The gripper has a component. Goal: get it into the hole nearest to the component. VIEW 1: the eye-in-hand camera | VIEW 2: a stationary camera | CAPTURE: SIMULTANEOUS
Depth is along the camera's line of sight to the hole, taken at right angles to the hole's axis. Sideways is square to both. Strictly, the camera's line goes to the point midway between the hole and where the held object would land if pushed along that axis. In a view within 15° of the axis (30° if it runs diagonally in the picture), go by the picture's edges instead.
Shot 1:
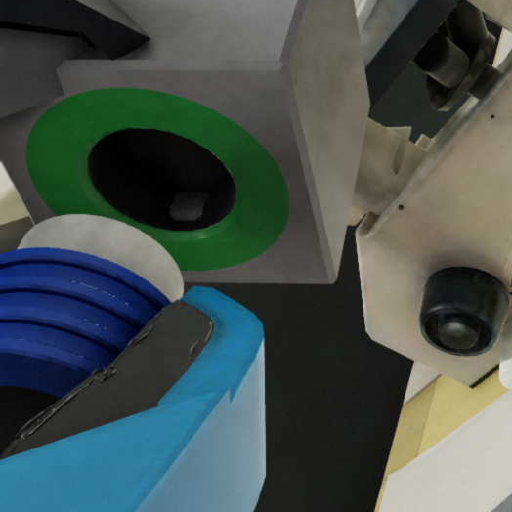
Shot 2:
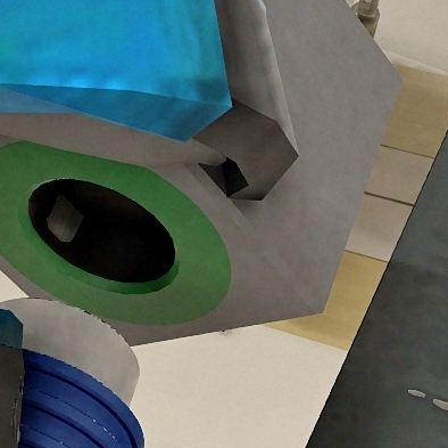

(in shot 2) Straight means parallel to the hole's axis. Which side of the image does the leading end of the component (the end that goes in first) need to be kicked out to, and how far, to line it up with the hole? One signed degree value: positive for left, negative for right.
-3°
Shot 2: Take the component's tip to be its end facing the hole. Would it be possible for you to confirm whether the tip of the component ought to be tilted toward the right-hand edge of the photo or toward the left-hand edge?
It ought to be tilted toward the right-hand edge.
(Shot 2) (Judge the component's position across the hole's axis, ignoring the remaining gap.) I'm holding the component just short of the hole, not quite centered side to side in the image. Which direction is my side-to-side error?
Rightward.
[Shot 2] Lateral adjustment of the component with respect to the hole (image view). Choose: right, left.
Left
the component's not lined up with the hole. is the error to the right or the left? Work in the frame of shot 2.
to the right
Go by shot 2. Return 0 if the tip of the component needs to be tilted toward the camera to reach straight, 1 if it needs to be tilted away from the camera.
0
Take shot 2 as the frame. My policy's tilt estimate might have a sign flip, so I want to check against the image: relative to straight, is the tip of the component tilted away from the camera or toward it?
The tip is tilted away from the camera.
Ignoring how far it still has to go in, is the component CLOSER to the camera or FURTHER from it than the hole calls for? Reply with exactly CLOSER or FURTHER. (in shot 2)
CLOSER
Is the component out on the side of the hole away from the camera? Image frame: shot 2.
No
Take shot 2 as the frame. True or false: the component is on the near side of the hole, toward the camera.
True
